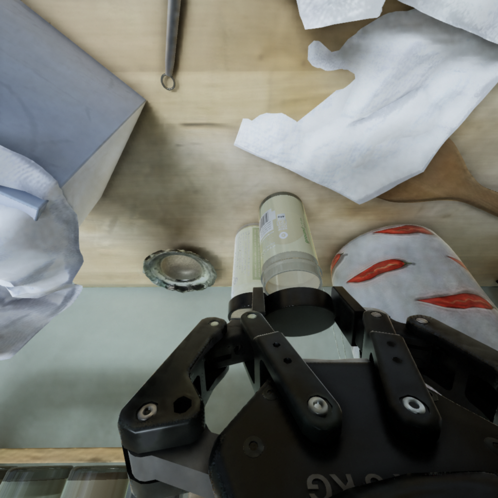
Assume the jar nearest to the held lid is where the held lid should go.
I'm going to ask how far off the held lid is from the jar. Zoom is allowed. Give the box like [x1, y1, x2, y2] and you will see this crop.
[240, 230, 370, 360]
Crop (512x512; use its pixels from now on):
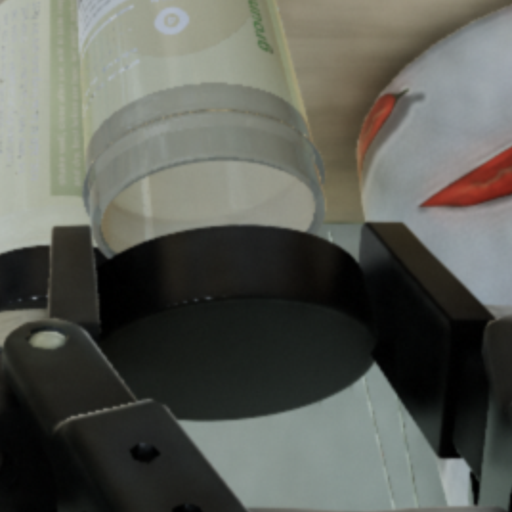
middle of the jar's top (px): (207, 225)
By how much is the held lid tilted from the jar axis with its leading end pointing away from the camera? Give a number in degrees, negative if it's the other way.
-0.5
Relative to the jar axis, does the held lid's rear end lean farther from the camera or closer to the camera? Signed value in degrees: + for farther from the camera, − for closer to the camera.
0.5
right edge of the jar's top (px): (328, 211)
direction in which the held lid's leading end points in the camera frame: [-0.01, -0.75, 0.66]
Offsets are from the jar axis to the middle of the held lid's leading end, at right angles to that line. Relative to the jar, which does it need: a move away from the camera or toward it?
away
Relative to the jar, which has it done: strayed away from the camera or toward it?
toward
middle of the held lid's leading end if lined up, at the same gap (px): (219, 309)
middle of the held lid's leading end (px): (217, 300)
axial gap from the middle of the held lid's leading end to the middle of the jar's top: 18.3 mm
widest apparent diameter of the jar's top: 239 px
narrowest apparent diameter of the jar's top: 127 px
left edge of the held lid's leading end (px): (78, 315)
